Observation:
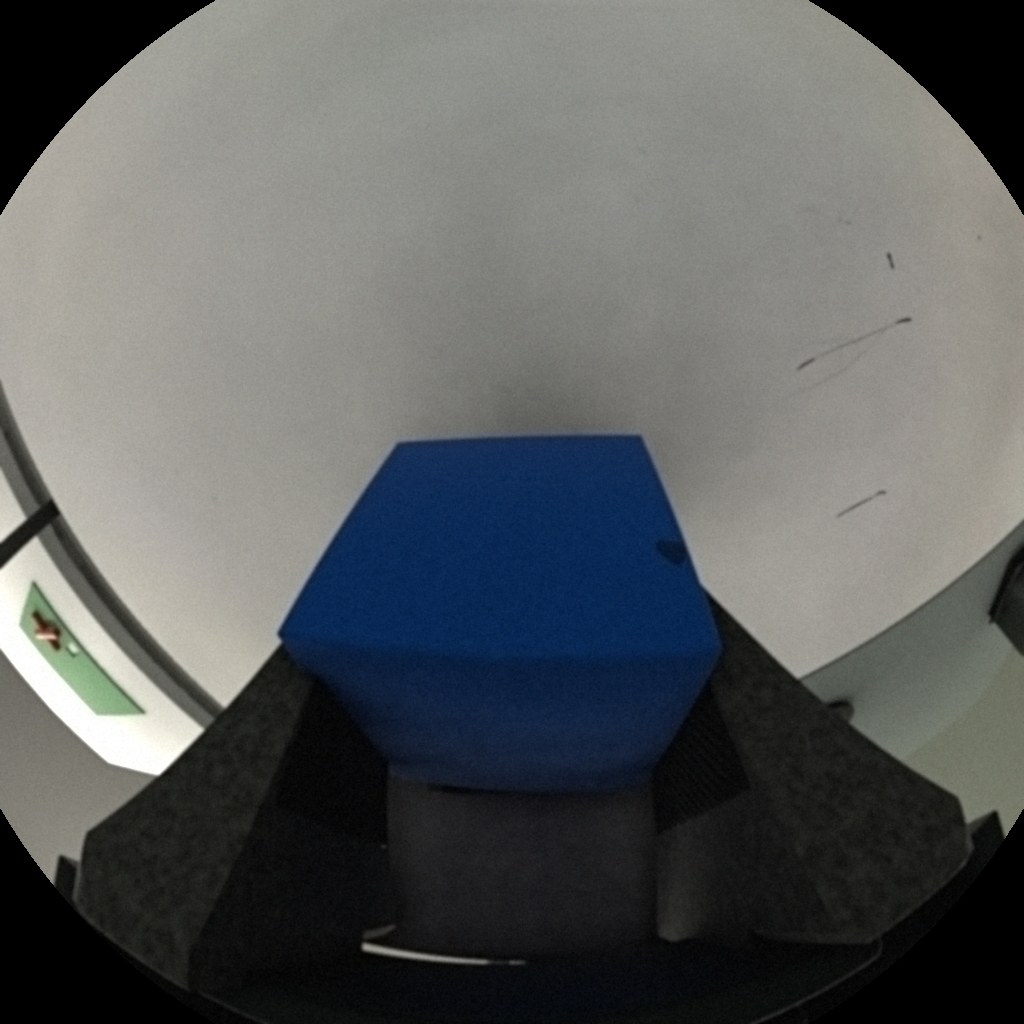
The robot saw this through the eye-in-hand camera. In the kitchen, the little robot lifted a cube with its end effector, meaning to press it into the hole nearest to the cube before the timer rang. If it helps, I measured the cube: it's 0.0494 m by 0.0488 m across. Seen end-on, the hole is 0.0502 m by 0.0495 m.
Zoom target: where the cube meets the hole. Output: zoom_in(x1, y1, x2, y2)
zoom_in(160, 390, 720, 950)
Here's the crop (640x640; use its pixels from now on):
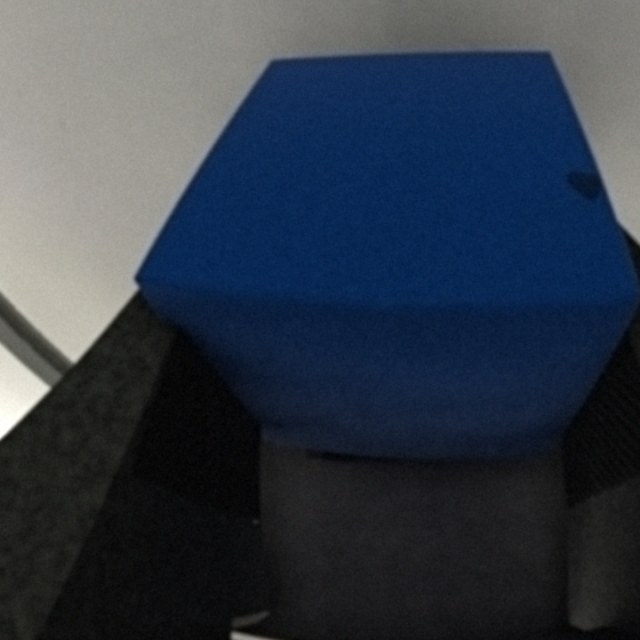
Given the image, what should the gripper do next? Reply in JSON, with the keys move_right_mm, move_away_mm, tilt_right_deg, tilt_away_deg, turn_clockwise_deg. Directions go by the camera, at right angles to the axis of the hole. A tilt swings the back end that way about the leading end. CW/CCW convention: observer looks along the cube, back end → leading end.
{"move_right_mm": 2.1, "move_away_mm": 5.2, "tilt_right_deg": 0, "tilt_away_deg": 6, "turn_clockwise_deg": -4}
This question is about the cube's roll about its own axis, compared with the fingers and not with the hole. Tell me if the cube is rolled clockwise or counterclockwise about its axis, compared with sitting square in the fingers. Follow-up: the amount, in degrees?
clockwise, 6.6 degrees
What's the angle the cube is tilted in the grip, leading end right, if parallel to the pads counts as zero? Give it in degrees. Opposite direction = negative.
1.0
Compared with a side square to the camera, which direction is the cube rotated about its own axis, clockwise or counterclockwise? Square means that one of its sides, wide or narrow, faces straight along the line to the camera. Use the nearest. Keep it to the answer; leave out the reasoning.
clockwise
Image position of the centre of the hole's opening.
(426, 362)
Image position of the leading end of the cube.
(414, 341)
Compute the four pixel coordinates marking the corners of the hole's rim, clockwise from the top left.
(333, 288), (516, 279), (551, 450), (304, 458)
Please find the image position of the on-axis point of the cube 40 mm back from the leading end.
(397, 192)
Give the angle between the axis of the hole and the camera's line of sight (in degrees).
33.7 degrees
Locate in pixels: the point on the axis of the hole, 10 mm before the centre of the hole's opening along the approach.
(424, 337)
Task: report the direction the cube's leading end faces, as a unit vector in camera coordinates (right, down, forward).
[0.07, 0.81, 0.58]
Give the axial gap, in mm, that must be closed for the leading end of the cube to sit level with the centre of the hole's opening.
16.1 mm
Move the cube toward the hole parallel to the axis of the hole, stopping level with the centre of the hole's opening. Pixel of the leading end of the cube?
(418, 382)
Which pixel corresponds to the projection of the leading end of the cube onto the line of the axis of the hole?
(422, 320)
